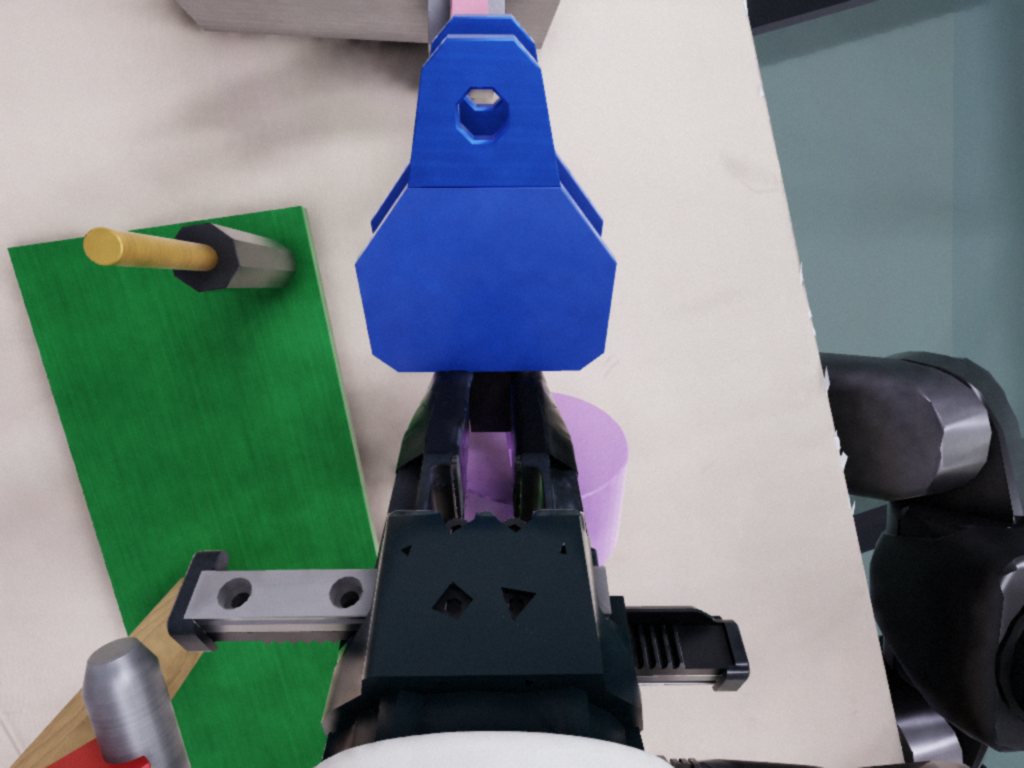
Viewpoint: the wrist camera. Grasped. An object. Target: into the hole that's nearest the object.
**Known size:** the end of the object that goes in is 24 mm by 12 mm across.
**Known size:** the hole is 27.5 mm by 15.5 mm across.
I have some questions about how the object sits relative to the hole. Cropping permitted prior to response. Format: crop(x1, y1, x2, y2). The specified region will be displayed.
crop(200, 60, 750, 610)
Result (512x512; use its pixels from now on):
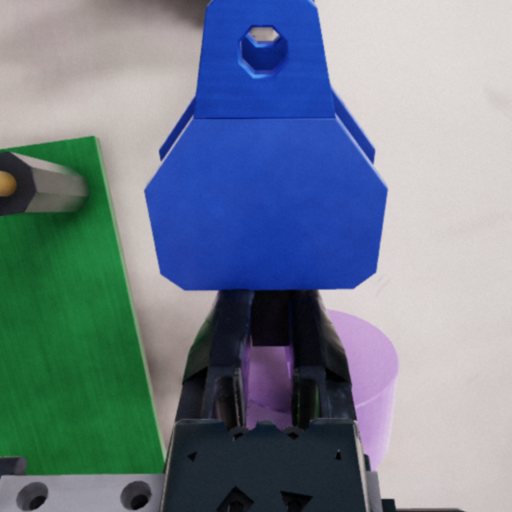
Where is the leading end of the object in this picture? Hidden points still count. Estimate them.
(271, 321)
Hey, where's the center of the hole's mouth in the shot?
(307, 352)
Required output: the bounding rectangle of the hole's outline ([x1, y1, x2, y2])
[282, 329, 337, 378]
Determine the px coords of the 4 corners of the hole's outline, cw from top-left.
(282, 331), (323, 329), (337, 375), (289, 378)
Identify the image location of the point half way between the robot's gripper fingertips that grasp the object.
(270, 272)
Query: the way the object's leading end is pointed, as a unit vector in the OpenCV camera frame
[-0.01, 0.75, 0.66]
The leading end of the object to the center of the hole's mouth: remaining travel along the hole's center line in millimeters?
13 mm
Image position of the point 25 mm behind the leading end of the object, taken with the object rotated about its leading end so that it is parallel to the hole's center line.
(269, 252)
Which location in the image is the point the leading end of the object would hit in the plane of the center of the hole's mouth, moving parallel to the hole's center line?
(271, 352)
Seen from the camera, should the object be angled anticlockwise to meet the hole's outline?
Yes
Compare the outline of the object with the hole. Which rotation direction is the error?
Clockwise
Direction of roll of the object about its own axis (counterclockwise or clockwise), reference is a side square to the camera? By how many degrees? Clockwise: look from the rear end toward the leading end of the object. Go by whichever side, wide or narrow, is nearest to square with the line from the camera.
1° clockwise
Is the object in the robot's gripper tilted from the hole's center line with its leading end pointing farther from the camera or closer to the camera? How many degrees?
11° farther
